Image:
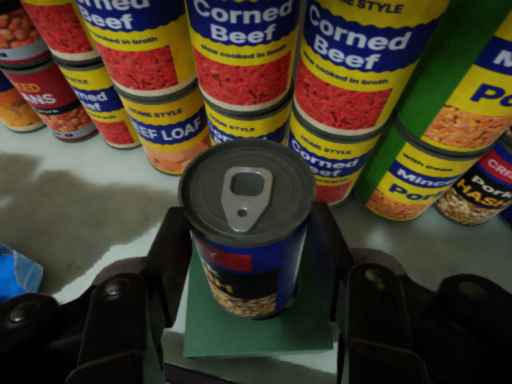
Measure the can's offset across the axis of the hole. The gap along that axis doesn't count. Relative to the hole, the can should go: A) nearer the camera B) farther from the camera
B

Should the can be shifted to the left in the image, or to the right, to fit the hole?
It should be shifted to the right.

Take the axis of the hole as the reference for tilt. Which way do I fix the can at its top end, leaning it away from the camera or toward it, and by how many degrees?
Toward the camera, 8°

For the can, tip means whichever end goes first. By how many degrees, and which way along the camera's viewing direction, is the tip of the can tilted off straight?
8° toward the camera

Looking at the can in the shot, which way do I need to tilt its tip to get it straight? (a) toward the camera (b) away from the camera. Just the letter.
b
